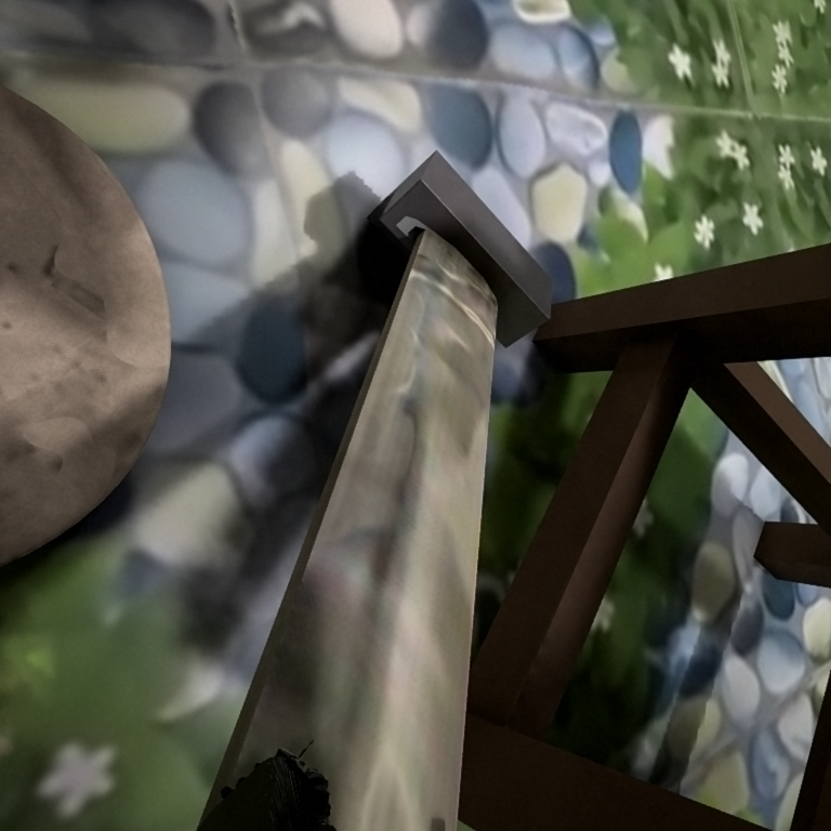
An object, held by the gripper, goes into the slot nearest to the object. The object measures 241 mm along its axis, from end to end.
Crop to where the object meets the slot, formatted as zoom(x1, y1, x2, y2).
zoom(240, 120, 660, 540)
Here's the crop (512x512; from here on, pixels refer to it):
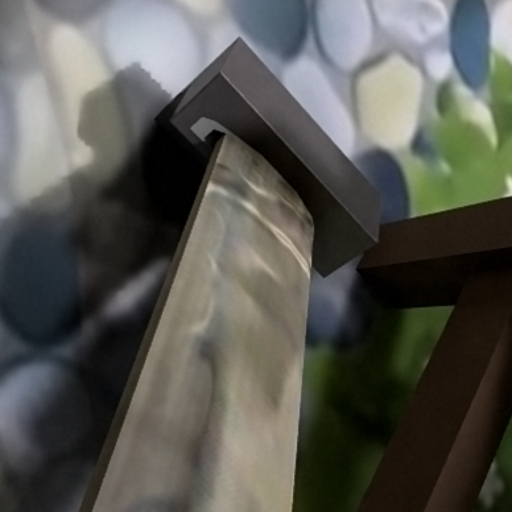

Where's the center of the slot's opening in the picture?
[259, 178]

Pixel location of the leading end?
[270, 181]

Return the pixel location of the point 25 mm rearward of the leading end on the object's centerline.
[264, 211]

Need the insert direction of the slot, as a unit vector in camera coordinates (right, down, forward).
[0.20, -0.63, 0.75]

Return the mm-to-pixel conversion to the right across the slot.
2.8

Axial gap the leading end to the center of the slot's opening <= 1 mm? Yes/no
yes

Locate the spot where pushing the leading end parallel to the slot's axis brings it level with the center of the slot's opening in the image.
[270, 181]

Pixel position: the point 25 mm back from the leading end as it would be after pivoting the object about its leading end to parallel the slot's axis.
[259, 216]

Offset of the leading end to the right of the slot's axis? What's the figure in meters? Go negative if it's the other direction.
+0.0043

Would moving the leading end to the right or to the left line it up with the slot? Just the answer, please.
left

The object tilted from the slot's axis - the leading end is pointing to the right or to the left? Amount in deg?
left, 2 deg

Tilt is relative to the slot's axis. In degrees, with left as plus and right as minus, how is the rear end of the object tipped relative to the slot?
-2°

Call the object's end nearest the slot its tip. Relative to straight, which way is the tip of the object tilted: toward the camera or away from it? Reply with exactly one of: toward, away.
away

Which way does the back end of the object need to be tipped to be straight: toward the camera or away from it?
The back end needs to be tipped away from the camera.
